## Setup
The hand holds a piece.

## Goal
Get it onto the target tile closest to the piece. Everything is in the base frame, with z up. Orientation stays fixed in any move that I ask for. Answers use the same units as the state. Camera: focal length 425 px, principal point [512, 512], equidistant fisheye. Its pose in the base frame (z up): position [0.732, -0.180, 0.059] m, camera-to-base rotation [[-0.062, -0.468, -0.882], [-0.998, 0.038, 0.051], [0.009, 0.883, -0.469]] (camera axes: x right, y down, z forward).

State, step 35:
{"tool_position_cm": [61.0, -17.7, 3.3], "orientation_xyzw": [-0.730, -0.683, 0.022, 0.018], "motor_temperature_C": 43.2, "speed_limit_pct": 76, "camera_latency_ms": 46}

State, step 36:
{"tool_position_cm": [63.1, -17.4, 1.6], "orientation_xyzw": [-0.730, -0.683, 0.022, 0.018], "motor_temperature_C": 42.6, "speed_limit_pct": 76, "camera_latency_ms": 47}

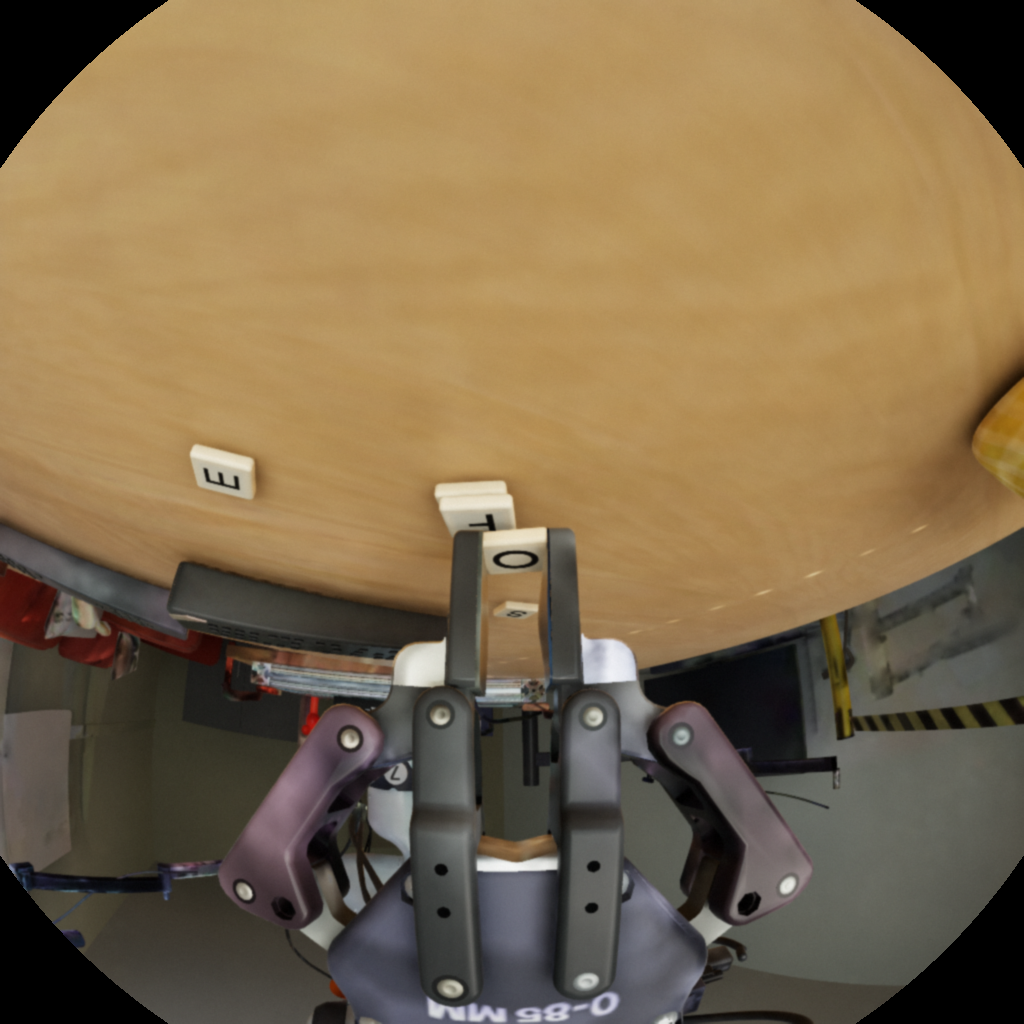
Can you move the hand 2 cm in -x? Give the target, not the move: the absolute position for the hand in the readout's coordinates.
[61.1, -17.4, 1.6]
